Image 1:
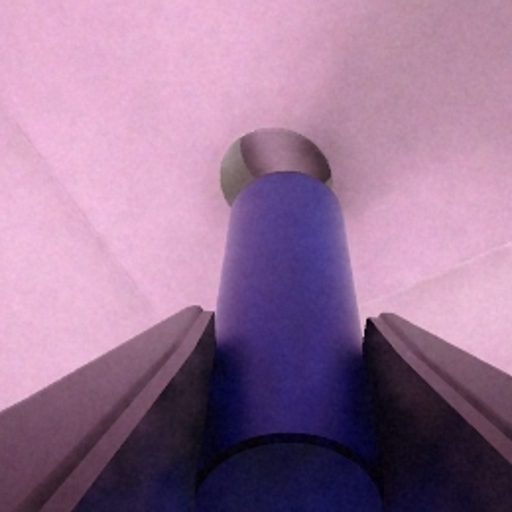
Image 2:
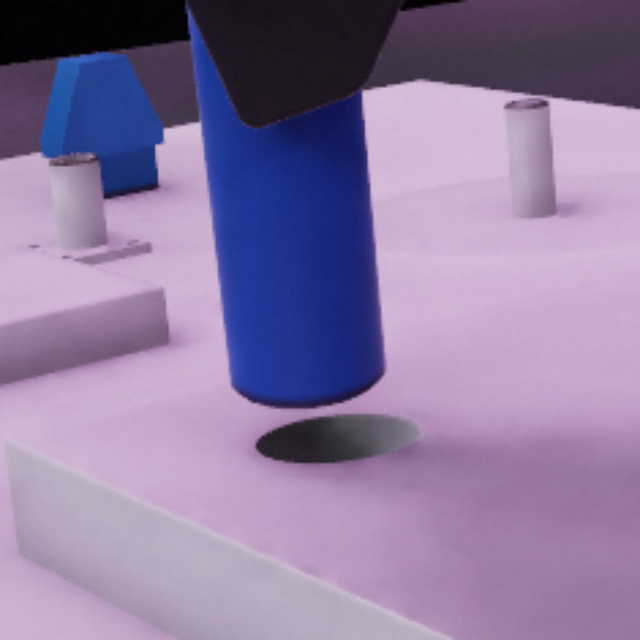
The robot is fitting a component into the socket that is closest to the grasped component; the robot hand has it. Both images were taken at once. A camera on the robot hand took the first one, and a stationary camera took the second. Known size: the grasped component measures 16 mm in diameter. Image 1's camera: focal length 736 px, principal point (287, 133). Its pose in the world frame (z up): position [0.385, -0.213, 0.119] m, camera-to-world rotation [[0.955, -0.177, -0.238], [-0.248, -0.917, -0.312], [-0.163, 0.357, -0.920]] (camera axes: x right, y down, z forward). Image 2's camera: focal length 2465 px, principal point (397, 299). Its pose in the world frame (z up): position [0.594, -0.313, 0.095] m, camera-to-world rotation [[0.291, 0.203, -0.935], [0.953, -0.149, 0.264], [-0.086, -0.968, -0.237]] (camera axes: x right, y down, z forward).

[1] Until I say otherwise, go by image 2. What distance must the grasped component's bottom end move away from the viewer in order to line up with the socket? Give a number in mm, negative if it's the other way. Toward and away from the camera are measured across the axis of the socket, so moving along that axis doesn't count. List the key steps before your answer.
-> Image 2: leading end at (308, 376), socket at (338, 436)
Image 1: leading end at (286, 221), socket at (275, 181)
Let g be the gap along the axis, d the offset away from image 2's camera, and s the offset to the right in image 2
s ≈ -2.5 mm
In image 2 it looks 6.3 mm out along the axis: 0.96 g + 0.29 d = 6.3
In image 1 it looks 3.6 mm across the axis (right is positive): -0.93 d - 0.37 s = 3.6
Solving: g = 7.4 mm, d = -2.9 mm
Final answer: 2.9
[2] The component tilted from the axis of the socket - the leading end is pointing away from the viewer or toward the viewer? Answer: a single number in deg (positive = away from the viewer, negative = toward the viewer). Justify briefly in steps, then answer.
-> If it were straight, the component would be seen about 75° from end-on
It's seen about 65° from end-on
Its tail end leans 75 - 65 = 10° toward the viewer, so its leading end points away from the viewer
Final answer: 10
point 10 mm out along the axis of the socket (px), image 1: (262, 212)
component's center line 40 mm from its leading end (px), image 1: (288, 432)
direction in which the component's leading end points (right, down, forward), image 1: [-0.01, -0.36, 0.93]
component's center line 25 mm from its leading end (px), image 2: (285, 146)
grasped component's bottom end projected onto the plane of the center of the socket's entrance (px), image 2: (315, 446)
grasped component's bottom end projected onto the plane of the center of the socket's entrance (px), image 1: (294, 197)
